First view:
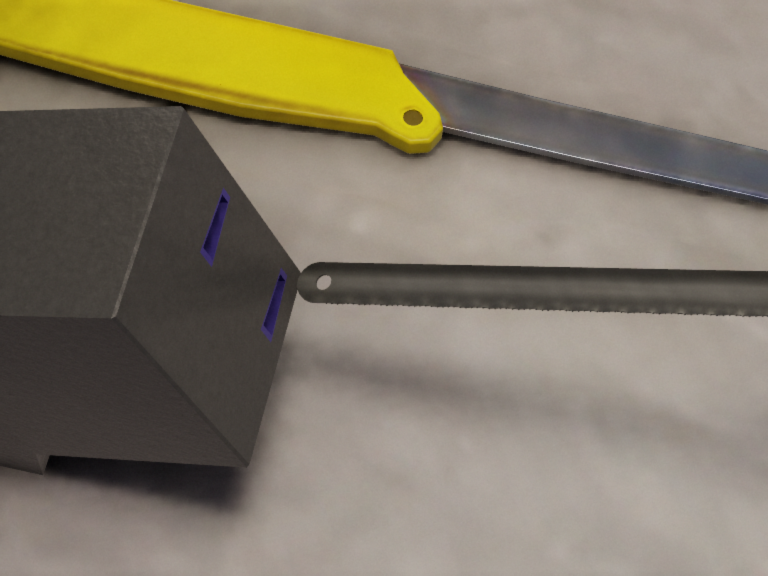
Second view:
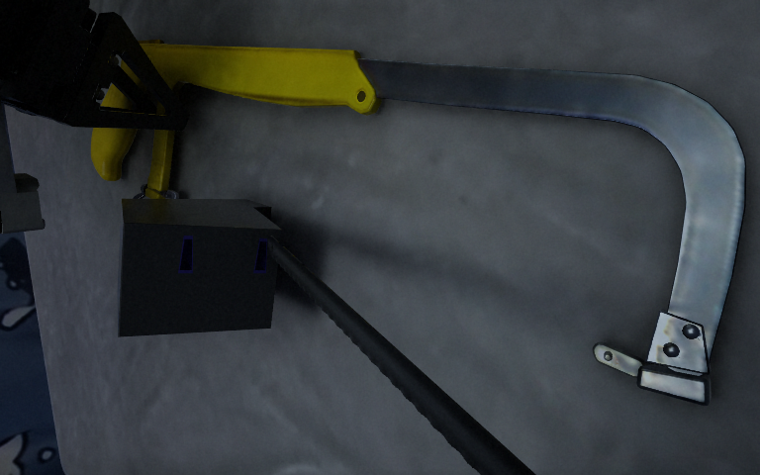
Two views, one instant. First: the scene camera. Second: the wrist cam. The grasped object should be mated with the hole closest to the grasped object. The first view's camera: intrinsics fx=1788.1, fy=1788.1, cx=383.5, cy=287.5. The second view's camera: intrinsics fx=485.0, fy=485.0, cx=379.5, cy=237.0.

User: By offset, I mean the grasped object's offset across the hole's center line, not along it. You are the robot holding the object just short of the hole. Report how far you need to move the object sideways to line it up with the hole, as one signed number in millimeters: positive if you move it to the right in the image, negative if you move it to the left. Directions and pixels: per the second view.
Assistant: -2.6 mm
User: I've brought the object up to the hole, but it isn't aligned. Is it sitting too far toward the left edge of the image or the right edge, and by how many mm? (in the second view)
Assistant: The right edge, 2.6 mm
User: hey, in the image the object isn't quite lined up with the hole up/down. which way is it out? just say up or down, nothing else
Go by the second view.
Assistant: up
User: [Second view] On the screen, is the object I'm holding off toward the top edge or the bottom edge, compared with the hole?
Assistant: top
